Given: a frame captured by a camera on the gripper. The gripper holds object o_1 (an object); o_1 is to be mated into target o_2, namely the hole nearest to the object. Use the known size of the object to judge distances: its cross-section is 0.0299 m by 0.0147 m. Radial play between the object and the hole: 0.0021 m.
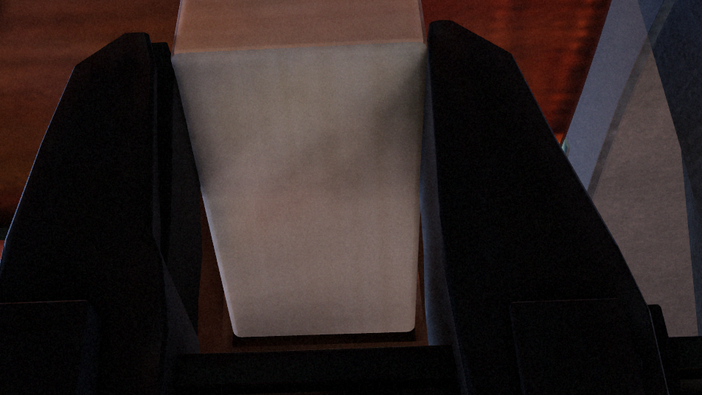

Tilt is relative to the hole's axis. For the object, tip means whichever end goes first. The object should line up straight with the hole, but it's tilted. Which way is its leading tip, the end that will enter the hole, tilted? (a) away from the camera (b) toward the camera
b
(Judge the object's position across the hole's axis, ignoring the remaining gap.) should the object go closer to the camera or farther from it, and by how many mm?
farther from the camera, 2 mm
